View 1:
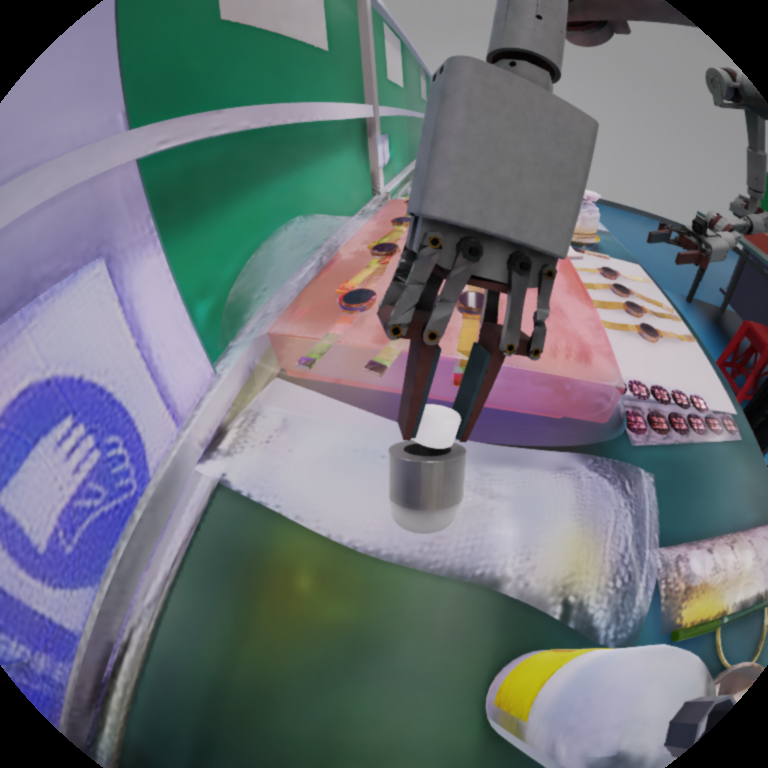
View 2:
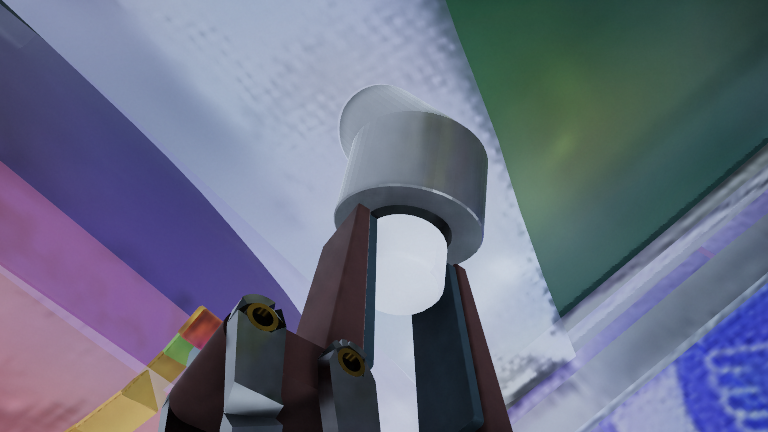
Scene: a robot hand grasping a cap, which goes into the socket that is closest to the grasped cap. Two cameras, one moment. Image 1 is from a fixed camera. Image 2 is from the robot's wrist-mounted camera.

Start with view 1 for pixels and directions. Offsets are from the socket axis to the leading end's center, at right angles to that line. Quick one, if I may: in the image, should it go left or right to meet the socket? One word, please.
left
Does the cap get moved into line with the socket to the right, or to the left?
left
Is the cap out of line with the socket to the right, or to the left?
right
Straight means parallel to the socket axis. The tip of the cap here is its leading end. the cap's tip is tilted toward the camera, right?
no
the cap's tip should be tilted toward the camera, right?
yes
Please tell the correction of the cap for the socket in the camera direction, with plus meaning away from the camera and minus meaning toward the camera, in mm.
+1.6 mm
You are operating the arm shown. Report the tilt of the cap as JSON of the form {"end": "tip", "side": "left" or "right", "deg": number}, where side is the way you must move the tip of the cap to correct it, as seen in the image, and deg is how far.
{"end": "tip", "side": "right", "deg": 11}
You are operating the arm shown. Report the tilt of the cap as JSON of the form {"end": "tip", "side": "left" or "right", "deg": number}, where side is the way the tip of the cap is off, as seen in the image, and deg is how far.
{"end": "tip", "side": "left", "deg": 11}
